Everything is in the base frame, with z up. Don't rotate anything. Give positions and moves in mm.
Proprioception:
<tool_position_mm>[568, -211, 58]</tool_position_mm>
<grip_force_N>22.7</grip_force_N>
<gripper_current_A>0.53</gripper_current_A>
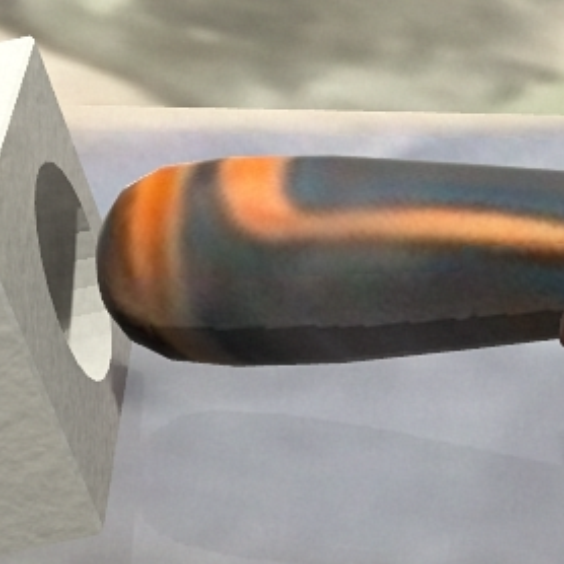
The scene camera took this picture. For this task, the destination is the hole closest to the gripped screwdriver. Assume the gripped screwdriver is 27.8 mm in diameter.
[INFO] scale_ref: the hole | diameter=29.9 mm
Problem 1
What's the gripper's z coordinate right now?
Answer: 58 mm
